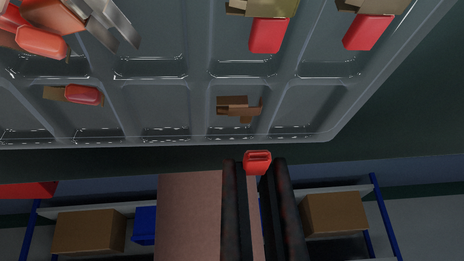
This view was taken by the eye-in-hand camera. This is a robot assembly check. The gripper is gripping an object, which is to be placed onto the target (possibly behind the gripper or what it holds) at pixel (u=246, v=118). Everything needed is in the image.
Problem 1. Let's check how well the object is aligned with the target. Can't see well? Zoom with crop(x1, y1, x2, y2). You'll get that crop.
crop(210, 80, 340, 210)
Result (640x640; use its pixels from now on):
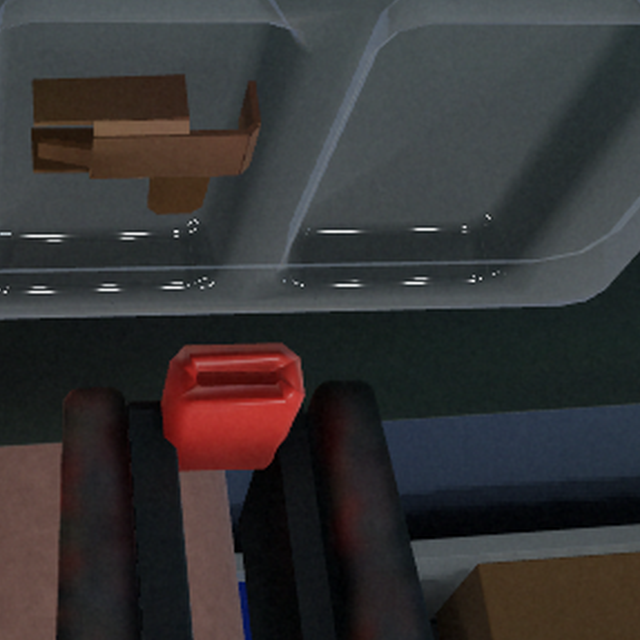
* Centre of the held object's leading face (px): (223, 378)
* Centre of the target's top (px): (178, 188)
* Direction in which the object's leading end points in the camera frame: [-0.05, -0.88, 0.47]
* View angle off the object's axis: 67°
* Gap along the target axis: 18.2 mm
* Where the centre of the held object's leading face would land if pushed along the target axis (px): (194, 140)
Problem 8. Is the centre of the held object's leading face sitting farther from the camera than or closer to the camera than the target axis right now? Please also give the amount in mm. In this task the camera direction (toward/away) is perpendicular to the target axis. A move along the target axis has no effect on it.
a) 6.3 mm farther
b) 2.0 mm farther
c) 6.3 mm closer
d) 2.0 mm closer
c
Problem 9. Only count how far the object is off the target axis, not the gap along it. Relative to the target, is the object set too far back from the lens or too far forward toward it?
Too far forward toward the lens, 6.3 mm.
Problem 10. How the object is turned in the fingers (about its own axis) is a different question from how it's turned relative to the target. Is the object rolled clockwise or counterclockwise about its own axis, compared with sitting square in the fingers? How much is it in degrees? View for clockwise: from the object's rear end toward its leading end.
1° clockwise
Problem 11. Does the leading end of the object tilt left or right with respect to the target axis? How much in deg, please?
1° right
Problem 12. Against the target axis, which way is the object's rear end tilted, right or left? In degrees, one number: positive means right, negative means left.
-1
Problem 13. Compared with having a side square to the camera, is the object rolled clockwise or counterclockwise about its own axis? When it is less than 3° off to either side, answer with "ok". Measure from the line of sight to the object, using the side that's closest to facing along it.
Clockwise
